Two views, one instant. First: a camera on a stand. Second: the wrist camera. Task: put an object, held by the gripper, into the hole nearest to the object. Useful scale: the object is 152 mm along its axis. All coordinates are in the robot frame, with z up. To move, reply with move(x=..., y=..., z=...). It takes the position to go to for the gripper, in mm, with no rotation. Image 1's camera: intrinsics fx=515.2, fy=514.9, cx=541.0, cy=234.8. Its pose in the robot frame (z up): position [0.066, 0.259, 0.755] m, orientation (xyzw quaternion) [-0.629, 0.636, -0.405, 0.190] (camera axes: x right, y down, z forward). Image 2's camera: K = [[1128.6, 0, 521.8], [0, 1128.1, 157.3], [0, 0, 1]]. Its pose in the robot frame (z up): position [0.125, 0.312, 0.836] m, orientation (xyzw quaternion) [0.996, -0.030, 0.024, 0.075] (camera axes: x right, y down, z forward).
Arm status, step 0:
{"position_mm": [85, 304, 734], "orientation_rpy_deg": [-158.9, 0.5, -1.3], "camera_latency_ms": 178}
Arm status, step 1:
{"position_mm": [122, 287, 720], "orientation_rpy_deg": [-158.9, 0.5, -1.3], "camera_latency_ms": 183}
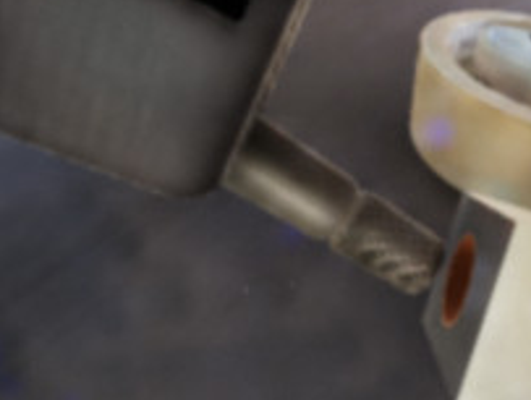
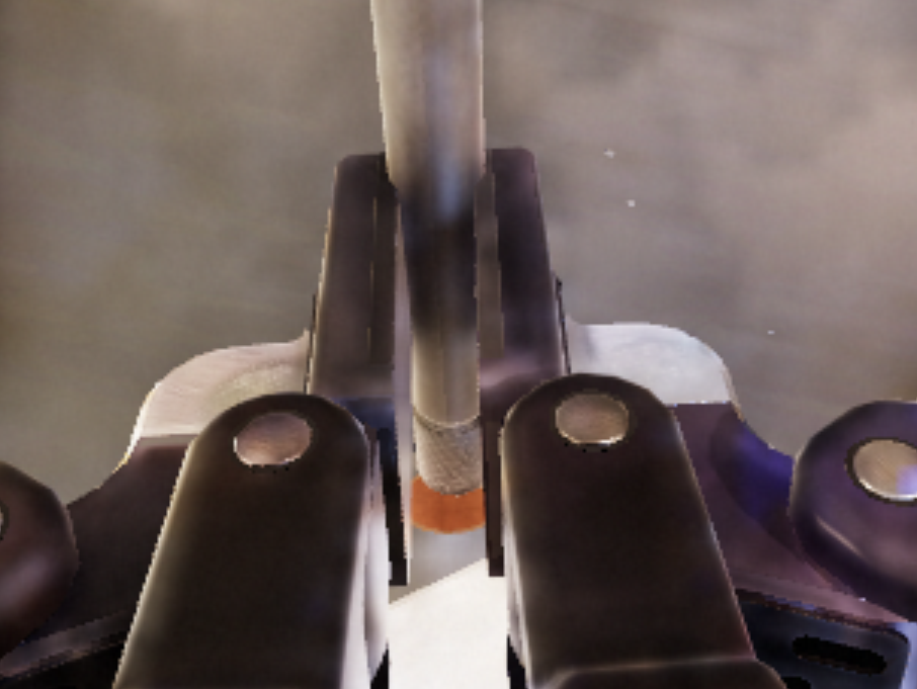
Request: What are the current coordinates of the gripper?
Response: [122, 287, 720]
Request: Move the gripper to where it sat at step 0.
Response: move(x=85, y=304, z=734)
